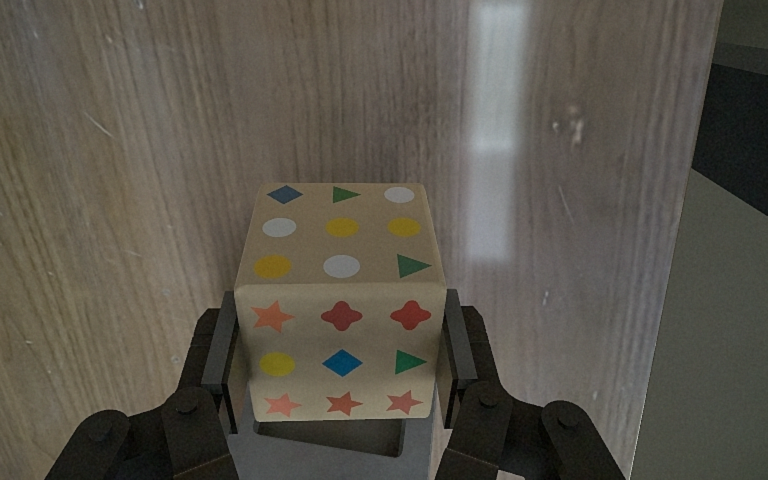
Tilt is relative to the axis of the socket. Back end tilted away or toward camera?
away
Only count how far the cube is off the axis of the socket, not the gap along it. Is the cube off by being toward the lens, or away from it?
Toward the lens, 2.9 mm.
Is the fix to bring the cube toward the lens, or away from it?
Away from the lens, 2.9 mm.
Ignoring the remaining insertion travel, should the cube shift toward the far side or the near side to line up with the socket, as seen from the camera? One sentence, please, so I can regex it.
It should shift toward the far side.
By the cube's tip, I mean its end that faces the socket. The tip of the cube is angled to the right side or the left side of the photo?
It is angled to the right side.
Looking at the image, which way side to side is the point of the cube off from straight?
Right
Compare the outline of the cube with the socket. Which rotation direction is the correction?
Clockwise
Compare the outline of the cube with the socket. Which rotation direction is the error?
Counterclockwise
